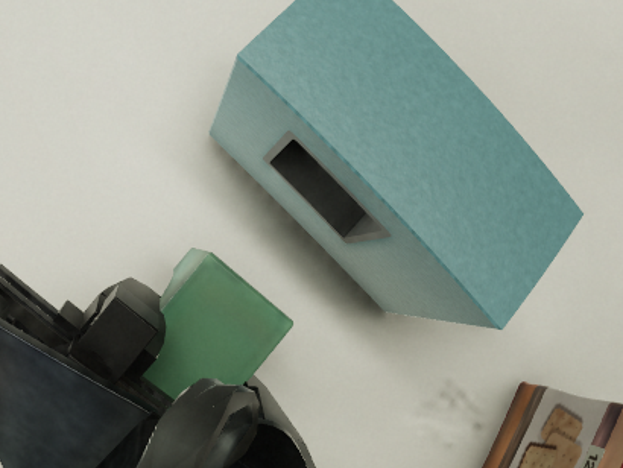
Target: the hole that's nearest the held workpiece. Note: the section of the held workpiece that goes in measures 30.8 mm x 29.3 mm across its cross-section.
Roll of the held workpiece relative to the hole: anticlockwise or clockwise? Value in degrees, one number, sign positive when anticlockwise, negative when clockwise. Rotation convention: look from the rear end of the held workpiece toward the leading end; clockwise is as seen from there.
-6.9

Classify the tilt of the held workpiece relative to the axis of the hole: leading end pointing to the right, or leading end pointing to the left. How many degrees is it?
5.2° left

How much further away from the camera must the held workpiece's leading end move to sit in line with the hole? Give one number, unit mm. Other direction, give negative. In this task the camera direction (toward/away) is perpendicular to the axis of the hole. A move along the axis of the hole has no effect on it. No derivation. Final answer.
-4

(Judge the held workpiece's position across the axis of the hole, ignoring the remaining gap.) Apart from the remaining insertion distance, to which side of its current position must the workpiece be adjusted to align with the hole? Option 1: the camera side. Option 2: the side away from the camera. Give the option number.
1

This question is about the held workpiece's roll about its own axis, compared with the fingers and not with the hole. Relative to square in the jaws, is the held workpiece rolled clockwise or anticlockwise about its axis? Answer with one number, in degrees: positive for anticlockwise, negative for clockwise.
0.3

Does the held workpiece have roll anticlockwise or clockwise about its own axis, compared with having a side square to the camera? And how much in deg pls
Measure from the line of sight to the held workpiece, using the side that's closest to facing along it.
13.7° clockwise
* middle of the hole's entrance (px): [321, 193]
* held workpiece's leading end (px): [240, 282]
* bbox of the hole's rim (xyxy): [268, 138, 383, 238]
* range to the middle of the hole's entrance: 16.6 cm
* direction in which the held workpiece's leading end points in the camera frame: [0.64, -0.77, 0.08]
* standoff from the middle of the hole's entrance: 33 mm
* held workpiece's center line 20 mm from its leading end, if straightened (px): [188, 334]
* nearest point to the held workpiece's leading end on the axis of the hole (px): [239, 279]
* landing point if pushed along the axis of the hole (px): [320, 198]
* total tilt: 5.2°
